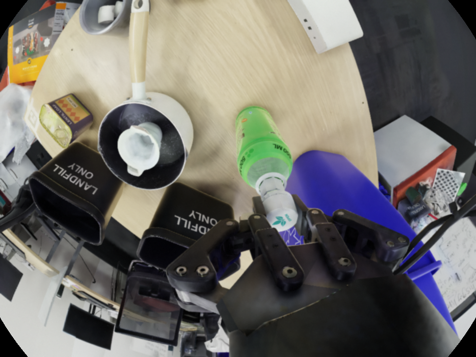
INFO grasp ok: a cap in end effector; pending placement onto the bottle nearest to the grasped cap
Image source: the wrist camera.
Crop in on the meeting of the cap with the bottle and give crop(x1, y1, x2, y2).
crop(220, 140, 320, 240)
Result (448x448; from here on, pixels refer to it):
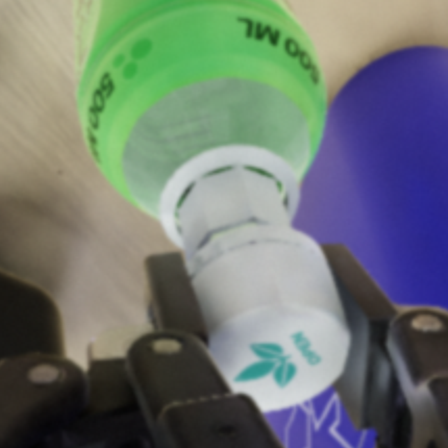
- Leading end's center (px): (252, 282)
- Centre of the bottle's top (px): (244, 262)
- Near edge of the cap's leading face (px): (238, 227)
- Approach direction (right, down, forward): [-0.03, -0.60, 0.80]
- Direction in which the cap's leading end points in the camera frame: [-0.03, -0.60, 0.80]
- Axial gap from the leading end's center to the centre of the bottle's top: 12 mm
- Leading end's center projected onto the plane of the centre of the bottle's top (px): (241, 241)
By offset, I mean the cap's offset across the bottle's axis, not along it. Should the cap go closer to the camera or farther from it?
Farther
